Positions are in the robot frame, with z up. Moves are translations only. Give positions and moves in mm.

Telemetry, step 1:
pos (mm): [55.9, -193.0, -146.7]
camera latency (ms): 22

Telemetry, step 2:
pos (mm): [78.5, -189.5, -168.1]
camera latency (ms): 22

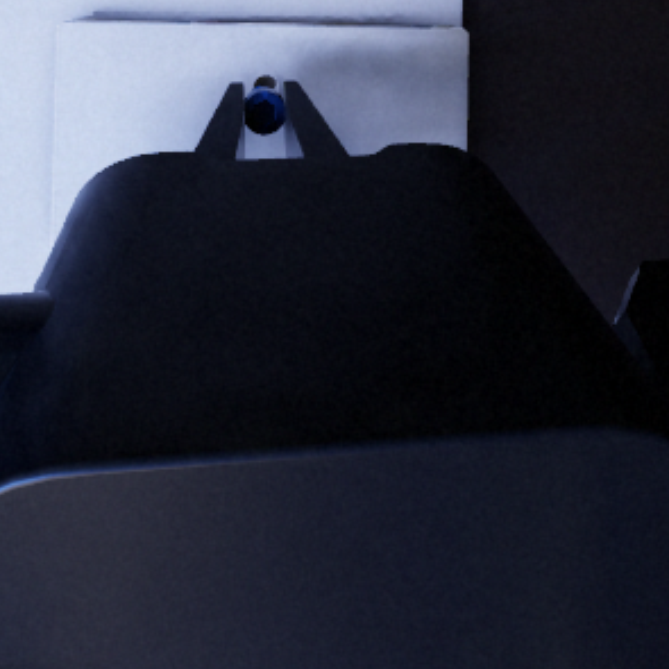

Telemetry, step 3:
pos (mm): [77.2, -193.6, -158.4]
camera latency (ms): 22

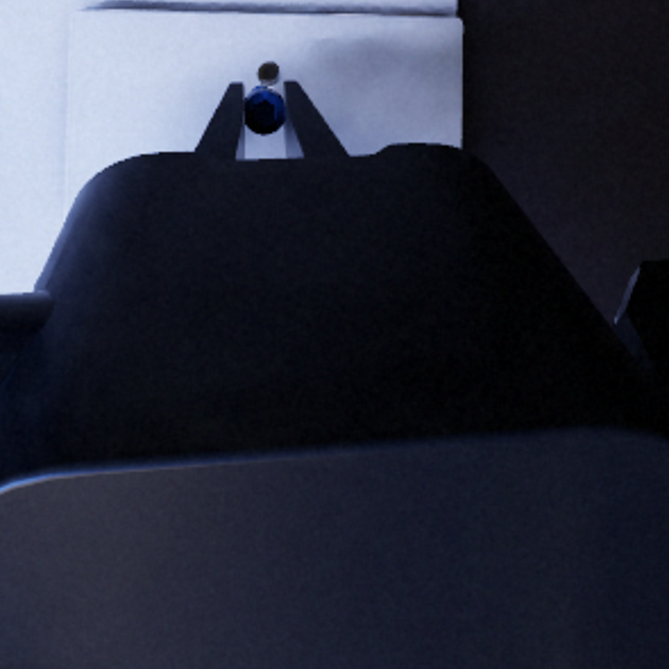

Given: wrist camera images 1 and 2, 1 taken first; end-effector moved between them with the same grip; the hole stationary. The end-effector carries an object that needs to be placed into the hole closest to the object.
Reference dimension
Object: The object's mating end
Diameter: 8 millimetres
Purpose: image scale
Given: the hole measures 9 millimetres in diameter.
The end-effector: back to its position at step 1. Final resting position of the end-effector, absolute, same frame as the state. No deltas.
[55.9, -193.0, -146.7]
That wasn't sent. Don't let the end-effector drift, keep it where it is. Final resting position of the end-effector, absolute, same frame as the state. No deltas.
[77.2, -193.6, -158.4]
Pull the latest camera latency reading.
22 ms
